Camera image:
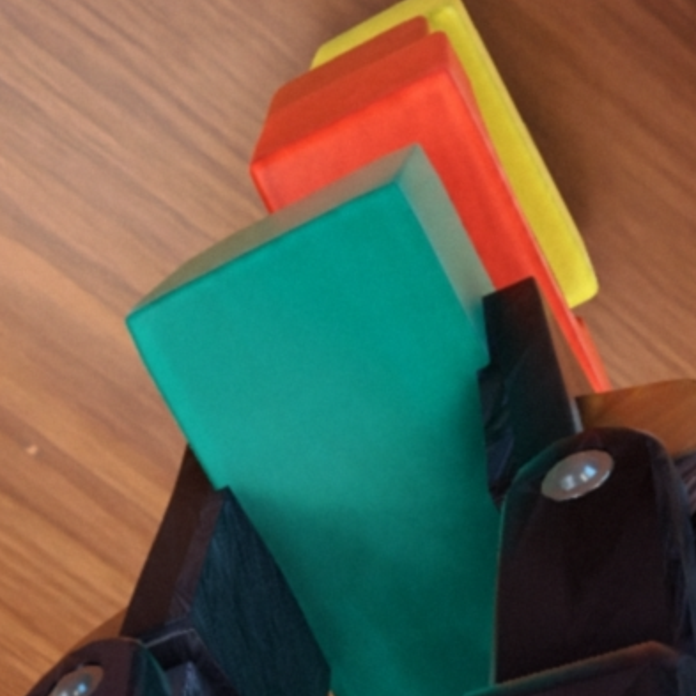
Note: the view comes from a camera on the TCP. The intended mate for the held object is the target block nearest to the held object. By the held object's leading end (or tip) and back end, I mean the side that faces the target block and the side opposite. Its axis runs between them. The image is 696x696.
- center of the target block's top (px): (443, 317)
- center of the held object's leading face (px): (425, 424)
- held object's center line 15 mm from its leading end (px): (417, 476)
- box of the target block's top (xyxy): [237, 65, 635, 532]
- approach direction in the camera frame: [0.07, -0.37, 0.92]
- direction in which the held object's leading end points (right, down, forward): [0.14, -0.24, 0.96]
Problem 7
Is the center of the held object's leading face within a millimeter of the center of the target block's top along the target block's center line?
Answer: no
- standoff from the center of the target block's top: 23.9 mm
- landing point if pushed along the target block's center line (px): (424, 338)
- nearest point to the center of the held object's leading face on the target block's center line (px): (448, 400)
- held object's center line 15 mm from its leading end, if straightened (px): (426, 494)
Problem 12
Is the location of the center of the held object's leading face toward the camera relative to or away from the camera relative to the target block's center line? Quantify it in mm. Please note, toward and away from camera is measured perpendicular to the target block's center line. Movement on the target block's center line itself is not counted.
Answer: 3.0 mm away
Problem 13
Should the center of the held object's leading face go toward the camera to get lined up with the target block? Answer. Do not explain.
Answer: yes
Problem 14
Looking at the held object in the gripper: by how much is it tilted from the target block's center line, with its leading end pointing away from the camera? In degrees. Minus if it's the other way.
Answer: 8
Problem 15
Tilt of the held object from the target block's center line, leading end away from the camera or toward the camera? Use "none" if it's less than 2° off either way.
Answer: away
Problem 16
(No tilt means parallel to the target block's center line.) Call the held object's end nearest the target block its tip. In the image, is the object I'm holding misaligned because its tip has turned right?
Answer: Yes
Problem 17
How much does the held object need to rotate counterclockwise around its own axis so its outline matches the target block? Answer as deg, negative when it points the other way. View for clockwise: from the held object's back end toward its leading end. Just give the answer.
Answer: -2
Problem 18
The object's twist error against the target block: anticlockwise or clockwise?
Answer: The twist error is anticlockwise.
